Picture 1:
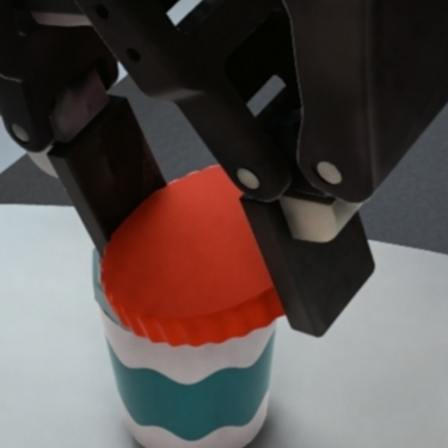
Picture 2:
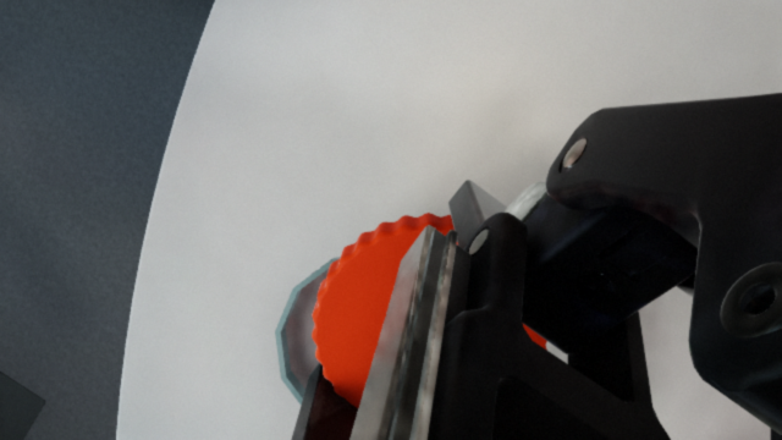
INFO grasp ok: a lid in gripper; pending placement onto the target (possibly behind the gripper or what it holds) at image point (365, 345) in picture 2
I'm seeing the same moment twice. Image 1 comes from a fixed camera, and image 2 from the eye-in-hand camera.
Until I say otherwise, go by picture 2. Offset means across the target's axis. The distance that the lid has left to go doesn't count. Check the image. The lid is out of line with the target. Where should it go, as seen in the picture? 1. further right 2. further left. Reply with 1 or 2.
2
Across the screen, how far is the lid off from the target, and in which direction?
15.8 mm to the right
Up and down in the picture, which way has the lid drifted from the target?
Up
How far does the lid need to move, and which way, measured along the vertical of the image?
9.1 mm toward the bottom
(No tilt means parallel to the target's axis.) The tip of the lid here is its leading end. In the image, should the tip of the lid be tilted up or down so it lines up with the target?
down
